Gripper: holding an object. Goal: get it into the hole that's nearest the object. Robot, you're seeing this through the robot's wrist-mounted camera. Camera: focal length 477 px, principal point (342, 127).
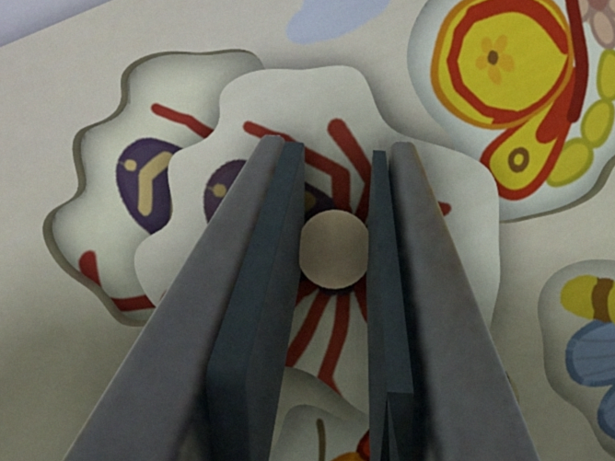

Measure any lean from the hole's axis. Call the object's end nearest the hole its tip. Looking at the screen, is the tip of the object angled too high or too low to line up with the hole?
Too low
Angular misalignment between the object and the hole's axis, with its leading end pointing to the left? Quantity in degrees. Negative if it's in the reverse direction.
-4
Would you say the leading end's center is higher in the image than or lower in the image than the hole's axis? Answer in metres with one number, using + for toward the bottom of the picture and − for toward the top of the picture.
0.0047
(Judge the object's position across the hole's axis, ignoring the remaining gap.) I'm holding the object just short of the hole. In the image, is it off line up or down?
down
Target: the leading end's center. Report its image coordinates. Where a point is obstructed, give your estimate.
(321, 236)
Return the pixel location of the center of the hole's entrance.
(220, 207)
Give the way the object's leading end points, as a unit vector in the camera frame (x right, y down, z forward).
[0.00, 0.14, 0.99]
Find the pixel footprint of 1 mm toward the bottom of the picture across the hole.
5.1
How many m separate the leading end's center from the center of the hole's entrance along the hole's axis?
Unclear from nearly end-on: about 0.0040 to 0.0150 m. A look from the side would help.
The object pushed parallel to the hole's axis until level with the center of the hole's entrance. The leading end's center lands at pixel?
(320, 229)
